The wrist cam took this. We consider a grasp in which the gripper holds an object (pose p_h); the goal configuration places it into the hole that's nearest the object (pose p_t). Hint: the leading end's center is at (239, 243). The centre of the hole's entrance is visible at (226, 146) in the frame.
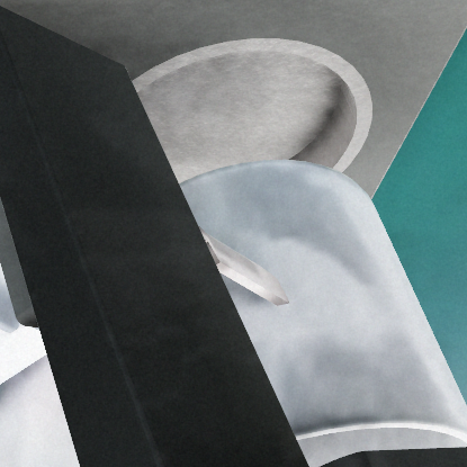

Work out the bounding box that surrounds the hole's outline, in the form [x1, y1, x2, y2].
[96, 51, 356, 224]

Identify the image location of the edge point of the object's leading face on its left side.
(113, 278)

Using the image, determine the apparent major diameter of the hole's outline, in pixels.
267 px

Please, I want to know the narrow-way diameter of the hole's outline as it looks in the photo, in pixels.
163 px

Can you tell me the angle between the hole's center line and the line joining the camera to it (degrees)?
52°

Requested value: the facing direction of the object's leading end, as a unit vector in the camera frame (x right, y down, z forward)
[-0.12, -0.72, 0.68]

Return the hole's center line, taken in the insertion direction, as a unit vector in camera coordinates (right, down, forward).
[-0.12, -0.73, 0.67]

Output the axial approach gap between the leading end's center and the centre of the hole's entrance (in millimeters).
28.1 mm

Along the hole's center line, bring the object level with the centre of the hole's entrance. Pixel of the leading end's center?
(209, 141)

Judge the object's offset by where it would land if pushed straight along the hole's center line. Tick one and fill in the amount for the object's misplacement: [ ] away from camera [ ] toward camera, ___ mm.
Toward camera, 3.6 mm

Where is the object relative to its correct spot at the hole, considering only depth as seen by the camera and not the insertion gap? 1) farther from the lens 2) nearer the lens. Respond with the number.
2

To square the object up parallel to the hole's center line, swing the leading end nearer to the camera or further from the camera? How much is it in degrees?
Nearer, 1°
